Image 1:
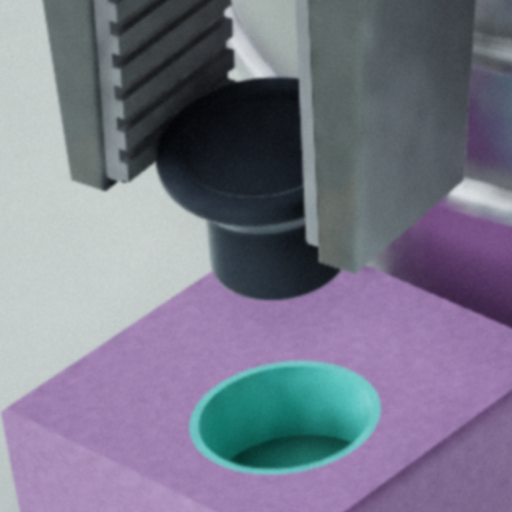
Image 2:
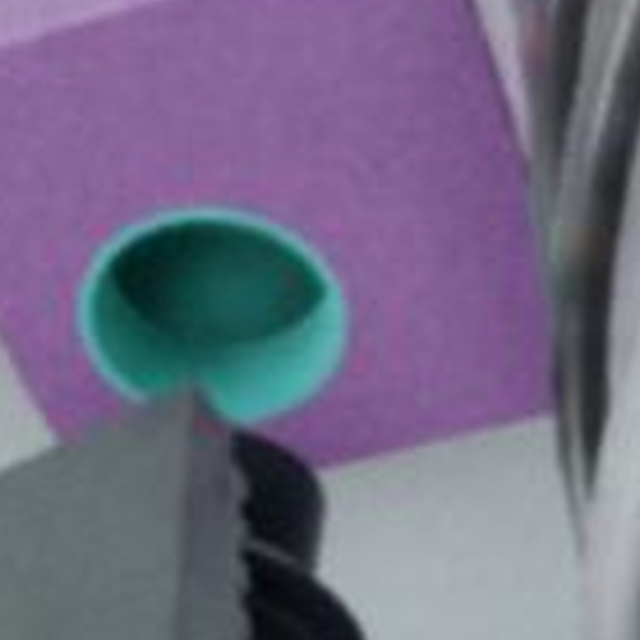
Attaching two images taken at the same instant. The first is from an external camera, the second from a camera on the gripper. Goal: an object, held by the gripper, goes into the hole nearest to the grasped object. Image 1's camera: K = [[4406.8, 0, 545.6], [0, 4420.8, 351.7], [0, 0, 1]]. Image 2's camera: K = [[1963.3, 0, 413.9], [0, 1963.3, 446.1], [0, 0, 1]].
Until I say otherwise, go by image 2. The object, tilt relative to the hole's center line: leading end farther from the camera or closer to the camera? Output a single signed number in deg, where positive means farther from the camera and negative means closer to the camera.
-6

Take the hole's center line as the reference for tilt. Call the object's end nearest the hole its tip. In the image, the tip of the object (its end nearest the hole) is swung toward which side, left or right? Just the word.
right

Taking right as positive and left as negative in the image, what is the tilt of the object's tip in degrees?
2°

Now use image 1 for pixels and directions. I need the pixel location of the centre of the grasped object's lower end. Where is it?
(280, 256)

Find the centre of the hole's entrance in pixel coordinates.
(285, 416)

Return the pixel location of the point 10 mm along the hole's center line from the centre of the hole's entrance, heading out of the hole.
(275, 347)

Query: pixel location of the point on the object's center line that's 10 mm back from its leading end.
(270, 189)

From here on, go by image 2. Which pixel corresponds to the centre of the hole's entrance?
(212, 321)

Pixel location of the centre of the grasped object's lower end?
(221, 498)

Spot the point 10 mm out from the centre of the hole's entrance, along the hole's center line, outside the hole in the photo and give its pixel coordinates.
(204, 395)

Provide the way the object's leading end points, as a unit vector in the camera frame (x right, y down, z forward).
[0.05, -0.72, 0.69]

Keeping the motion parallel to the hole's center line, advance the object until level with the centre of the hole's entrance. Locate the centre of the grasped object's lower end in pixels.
(238, 324)

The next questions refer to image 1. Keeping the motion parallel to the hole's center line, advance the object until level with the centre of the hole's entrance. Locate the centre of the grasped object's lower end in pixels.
(302, 411)

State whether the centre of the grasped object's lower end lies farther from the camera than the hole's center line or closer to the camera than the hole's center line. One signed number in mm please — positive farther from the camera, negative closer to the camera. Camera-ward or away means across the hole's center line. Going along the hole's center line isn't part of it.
0.6

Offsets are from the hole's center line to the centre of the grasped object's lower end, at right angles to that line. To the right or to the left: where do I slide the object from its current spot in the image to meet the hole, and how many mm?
To the left, 2.1 mm
